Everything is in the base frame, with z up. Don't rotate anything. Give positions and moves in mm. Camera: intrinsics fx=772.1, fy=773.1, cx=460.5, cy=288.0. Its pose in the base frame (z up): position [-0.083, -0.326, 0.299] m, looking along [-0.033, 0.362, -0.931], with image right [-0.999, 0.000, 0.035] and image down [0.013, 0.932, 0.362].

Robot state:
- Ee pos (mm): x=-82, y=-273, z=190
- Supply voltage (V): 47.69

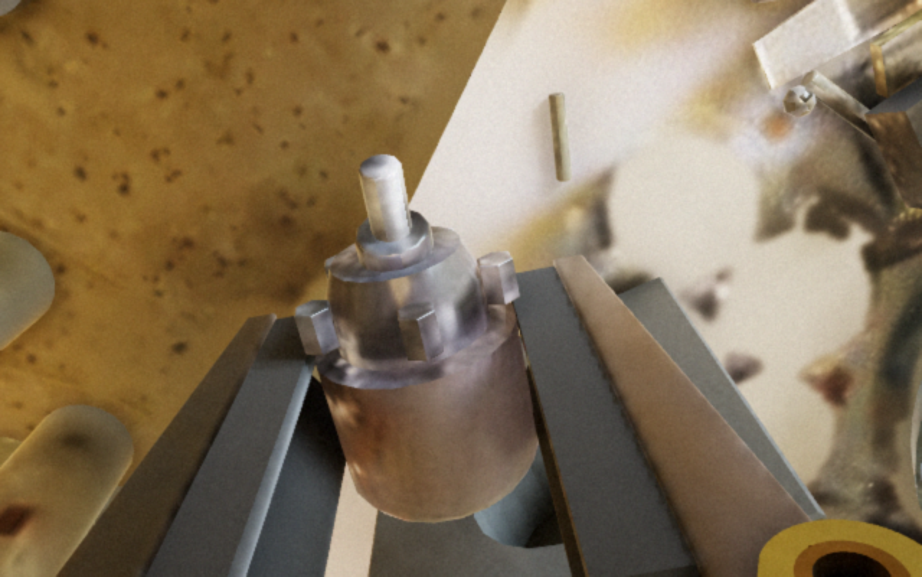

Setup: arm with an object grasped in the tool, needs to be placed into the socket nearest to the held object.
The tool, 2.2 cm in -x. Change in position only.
x=-22, y=0, z=0
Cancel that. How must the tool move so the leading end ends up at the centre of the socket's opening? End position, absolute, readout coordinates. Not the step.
x=-102, y=-263, z=178
